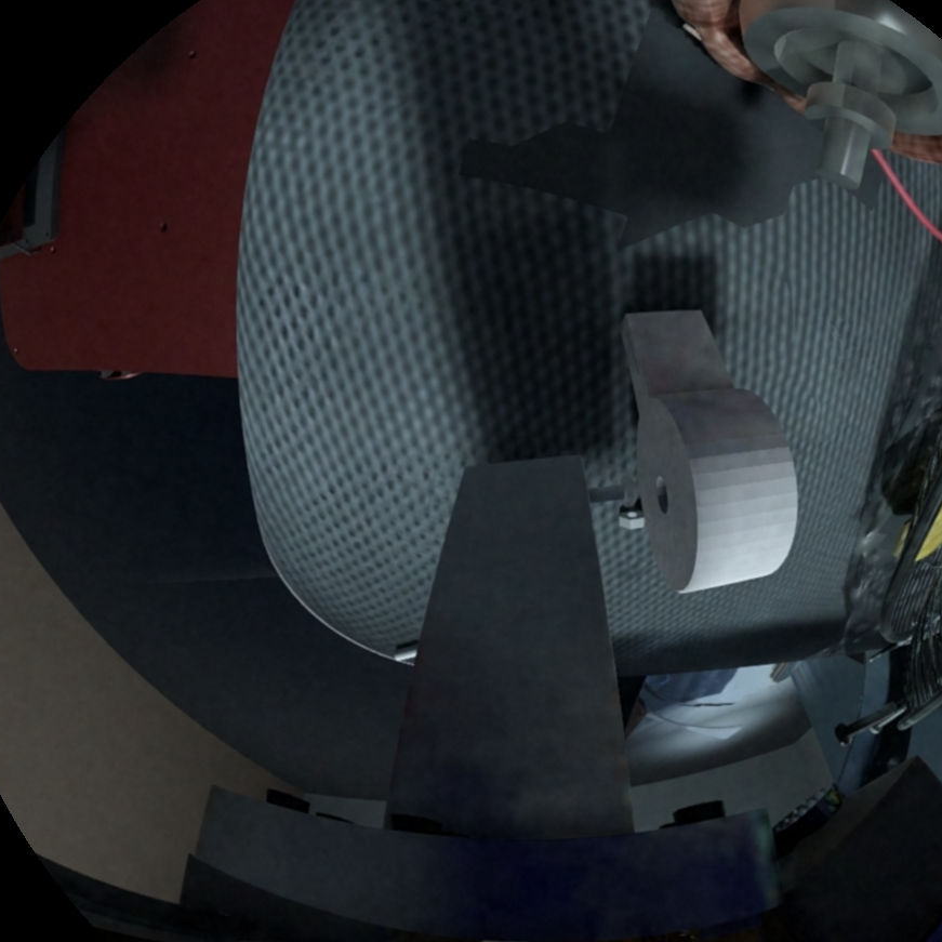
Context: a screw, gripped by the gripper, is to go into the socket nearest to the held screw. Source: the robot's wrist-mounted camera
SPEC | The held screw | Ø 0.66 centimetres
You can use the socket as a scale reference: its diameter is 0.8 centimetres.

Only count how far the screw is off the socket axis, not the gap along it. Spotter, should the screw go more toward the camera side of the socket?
Yes
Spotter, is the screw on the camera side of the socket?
No
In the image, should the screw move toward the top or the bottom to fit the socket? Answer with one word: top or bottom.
bottom
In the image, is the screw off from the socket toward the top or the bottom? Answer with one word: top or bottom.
top
